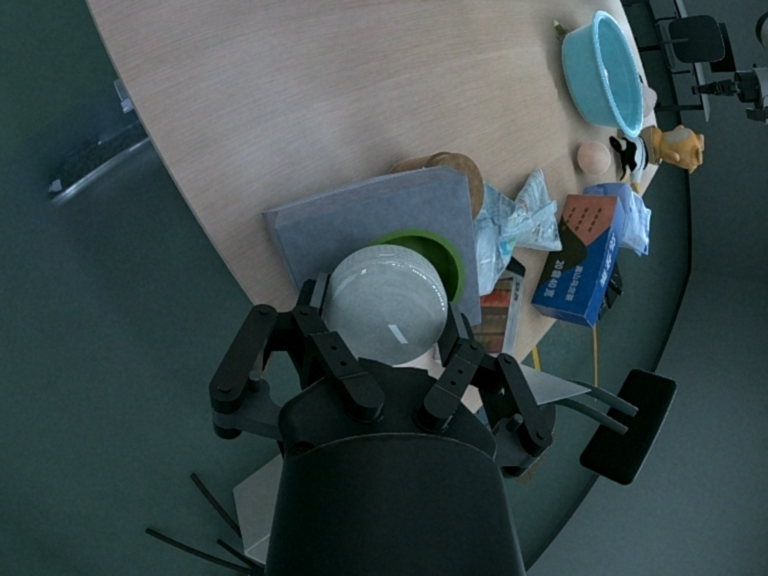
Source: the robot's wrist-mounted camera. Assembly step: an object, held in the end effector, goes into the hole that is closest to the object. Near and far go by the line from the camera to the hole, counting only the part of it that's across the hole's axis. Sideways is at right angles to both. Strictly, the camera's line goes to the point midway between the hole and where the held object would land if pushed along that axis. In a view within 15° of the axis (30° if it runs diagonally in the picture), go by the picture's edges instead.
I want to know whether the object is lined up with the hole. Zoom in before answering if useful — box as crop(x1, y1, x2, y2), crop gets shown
crop(220, 100, 540, 420)
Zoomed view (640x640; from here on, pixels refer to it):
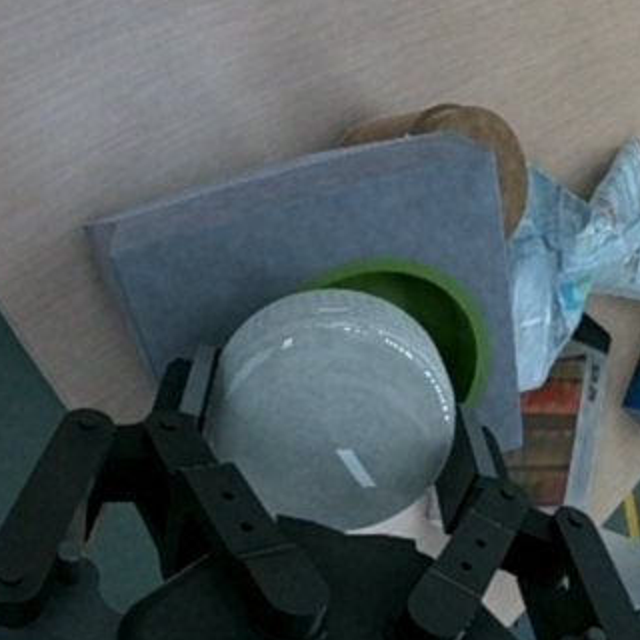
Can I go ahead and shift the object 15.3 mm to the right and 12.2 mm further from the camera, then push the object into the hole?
Not yet. Swing the object's tail end 8° to the right and 6° further from the camera, pivoting on its leading end. Then make that move, and slide it straight in.
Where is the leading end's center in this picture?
(330, 398)
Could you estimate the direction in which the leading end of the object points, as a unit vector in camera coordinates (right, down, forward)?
[-0.03, -0.45, 0.89]
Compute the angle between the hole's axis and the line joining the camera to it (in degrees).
33
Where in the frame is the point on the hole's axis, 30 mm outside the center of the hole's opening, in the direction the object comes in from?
(399, 424)
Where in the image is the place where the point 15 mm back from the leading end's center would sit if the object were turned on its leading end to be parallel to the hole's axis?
(341, 425)
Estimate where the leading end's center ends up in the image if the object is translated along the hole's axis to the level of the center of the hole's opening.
(317, 367)
